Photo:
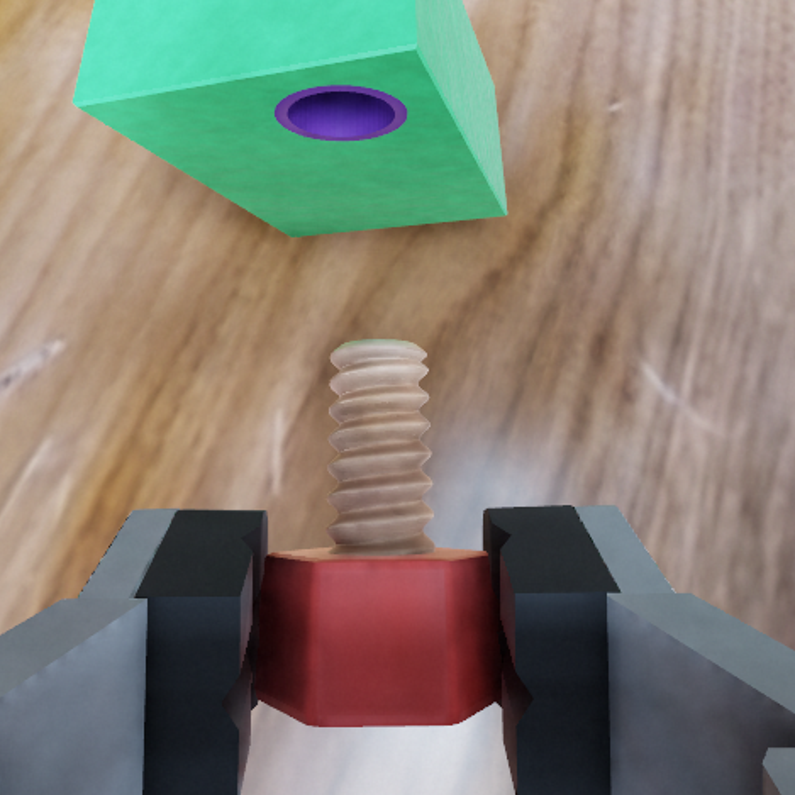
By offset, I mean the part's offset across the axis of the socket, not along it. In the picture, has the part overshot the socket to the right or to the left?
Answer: It has overshot to the right.
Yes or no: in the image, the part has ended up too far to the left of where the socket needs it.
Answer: No
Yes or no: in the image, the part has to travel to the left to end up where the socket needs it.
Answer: Yes
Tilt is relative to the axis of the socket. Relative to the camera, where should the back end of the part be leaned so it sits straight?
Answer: Away from the camera
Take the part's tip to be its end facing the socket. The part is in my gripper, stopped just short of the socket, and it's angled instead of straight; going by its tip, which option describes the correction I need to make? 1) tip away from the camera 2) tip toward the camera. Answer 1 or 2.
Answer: 2
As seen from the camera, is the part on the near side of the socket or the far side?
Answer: far
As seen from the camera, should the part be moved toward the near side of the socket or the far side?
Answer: near
